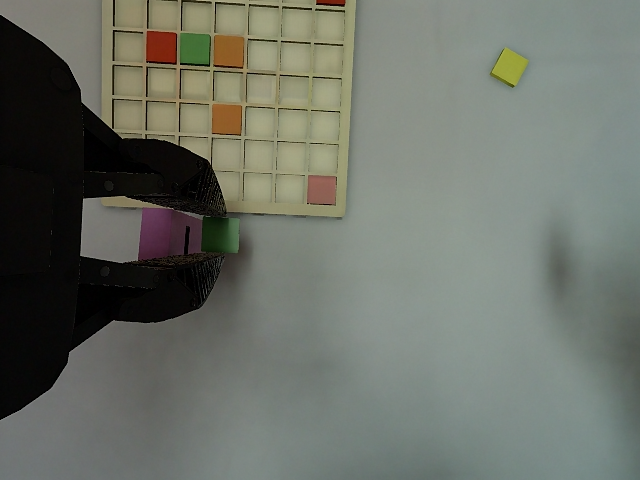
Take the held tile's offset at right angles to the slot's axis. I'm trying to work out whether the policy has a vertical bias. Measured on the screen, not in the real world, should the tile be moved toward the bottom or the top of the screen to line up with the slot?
Bottom
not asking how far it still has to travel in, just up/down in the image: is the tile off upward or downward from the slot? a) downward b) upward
b
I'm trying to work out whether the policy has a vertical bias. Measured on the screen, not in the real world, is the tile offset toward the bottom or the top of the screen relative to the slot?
Top
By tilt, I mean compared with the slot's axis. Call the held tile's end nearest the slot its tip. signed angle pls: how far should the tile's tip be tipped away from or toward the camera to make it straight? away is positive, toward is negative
+8°
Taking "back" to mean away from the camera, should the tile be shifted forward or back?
back
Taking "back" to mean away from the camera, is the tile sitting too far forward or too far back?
too far forward
